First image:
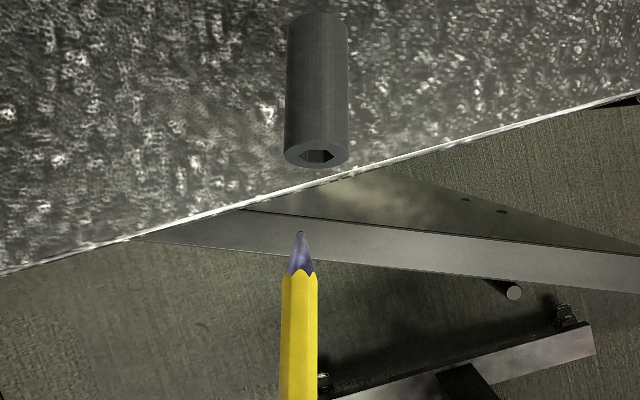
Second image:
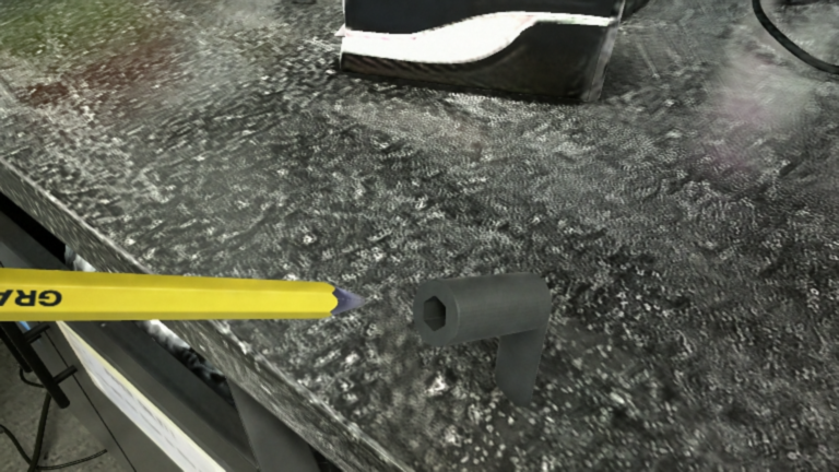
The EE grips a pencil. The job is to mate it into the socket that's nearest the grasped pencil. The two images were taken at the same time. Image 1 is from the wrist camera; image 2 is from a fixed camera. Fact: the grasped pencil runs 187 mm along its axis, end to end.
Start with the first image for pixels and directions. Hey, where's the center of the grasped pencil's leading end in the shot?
(300, 231)
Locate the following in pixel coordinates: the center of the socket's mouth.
(316, 156)
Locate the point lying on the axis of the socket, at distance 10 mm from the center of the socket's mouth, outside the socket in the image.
(316, 194)
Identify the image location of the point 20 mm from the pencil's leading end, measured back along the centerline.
(299, 319)
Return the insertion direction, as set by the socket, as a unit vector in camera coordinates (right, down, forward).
[0.00, -0.95, 0.32]
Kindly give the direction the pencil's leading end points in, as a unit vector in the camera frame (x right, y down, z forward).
[0.00, -0.90, 0.44]
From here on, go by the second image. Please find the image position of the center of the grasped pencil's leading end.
(363, 301)
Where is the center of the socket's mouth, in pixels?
(434, 313)
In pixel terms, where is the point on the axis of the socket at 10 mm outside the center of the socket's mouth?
(403, 317)
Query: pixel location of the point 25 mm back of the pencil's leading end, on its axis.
(265, 299)
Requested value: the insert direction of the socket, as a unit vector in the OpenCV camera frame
[0.75, -0.01, 0.67]
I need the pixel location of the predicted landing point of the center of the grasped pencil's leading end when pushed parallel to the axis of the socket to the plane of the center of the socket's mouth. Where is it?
(430, 293)
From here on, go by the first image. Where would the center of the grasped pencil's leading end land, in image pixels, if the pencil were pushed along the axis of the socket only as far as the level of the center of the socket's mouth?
(302, 150)
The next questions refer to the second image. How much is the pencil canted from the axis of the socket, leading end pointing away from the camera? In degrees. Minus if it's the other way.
5
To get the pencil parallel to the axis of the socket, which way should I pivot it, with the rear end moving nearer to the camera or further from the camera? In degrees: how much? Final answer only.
5° further
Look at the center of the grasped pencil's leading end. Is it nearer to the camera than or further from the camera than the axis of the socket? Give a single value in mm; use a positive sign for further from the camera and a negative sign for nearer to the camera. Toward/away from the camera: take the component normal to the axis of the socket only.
0.4
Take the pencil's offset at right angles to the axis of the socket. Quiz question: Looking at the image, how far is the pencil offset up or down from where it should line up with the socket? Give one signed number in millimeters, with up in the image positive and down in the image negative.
+4.9 mm
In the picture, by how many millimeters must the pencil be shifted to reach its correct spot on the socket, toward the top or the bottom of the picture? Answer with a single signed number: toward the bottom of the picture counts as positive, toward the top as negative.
+4.9 mm
